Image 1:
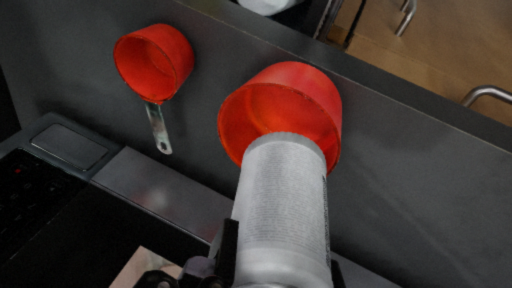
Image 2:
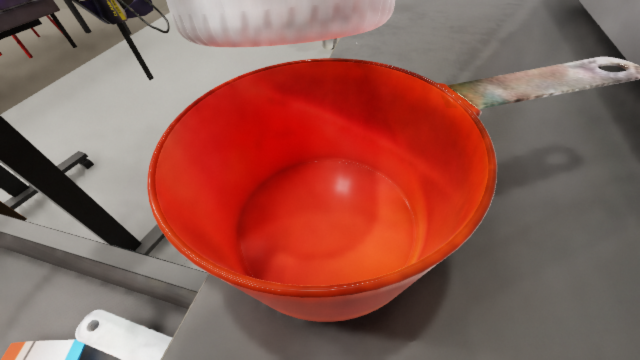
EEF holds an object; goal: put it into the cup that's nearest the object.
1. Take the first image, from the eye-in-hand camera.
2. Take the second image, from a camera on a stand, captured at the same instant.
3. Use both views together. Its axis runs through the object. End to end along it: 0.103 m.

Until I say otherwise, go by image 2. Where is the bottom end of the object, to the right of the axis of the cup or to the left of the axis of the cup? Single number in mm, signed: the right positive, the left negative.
-4.3

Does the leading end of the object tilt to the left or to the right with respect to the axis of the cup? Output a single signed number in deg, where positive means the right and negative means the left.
-2

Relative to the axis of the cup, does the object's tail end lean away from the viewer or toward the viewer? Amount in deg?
Away, 14°

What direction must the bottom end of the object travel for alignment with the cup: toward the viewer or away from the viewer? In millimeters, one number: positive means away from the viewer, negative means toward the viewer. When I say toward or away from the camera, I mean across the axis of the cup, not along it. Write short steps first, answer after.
Image 2: leading end at (288, 30), cup at (317, 133)
Image 1: leading end at (284, 161), cup at (275, 141)
Let g be the gap along the axis, d the offset away from image 2's camera, and s the offset to the right in image 2
s ≈ -4.3 mm
In image 2 it looks 26.9 mm out along the axis: 0.77 g + 0.63 d + 0.02 s = 26.9
In image 1 it looks 11.0 mm across the axis (right is positive): 0.91 d + 0.43 s = 11.0
Solving: g = 23.5 mm, d = 14.1 mm
Final answer: -14.1

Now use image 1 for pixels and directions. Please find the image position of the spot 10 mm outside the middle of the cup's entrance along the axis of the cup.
(270, 150)

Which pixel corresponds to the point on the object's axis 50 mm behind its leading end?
(278, 225)

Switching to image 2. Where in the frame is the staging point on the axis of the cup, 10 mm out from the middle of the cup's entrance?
(314, 103)

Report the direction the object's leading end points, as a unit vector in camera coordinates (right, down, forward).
[0.07, 0.82, 0.57]

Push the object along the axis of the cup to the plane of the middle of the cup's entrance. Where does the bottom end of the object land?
(299, 107)

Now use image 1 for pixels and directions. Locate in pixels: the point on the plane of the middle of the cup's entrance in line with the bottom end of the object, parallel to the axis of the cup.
(294, 139)

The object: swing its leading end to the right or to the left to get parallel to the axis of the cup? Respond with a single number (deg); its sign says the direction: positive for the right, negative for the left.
13
